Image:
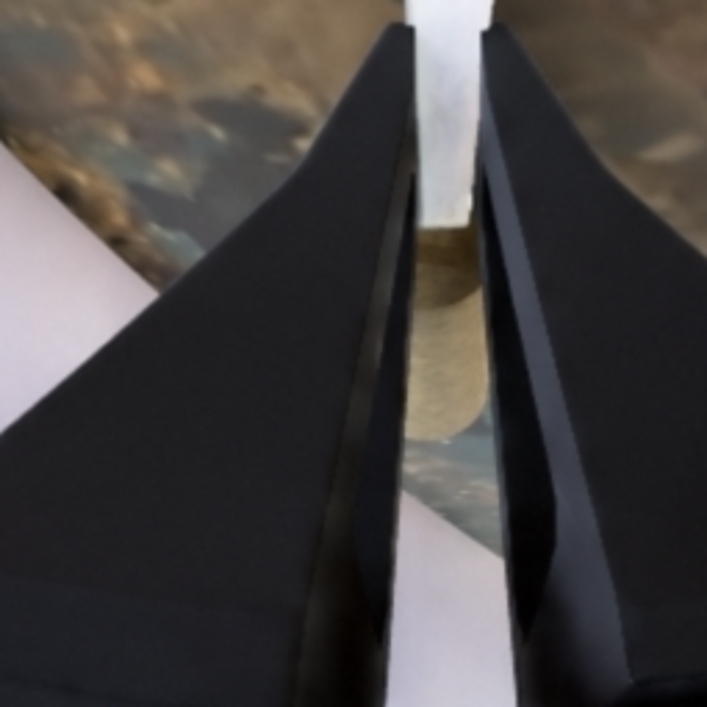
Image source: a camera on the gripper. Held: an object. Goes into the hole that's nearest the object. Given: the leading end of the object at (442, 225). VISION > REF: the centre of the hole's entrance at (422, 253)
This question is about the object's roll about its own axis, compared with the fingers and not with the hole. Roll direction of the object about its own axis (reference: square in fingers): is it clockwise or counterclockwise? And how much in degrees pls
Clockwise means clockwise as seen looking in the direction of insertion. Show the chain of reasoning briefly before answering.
Across its leading end, its midline runs from (417, 222) to (467, 228)
Square in the fingers, that would run from (417, 225) to (467, 225)
So it's rolled about 9° clockwise
=> Clockwise, 9 degrees

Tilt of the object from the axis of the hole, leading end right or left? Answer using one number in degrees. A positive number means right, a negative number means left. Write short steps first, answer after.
Leading end at (442, 225)
20 mm back along its center line: (446, 84)
If it were straight, that would be at (443, 108)
The difference has a component of 3.6 px right
At about 9.6 px/mm, that's 3.6 / 9.6 = 0.4 mm
Its back end leans asin(0.4 / 20) = 1° that way, so its leading end points left
=> -1

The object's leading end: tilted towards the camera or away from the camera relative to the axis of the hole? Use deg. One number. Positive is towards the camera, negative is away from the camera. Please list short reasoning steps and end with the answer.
If it were straight, the object would be seen about 38° from end-on
It's seen about 49° from end-on
Its back end leans 49 - 38 = 11° away from the camera, so its leading end points towards the camera
=> 11
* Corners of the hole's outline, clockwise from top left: (390, 238), (460, 248), (456, 268), (384, 258)
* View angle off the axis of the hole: 36 degrees
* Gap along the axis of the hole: 5.4 mm
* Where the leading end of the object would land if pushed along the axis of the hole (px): (442, 252)
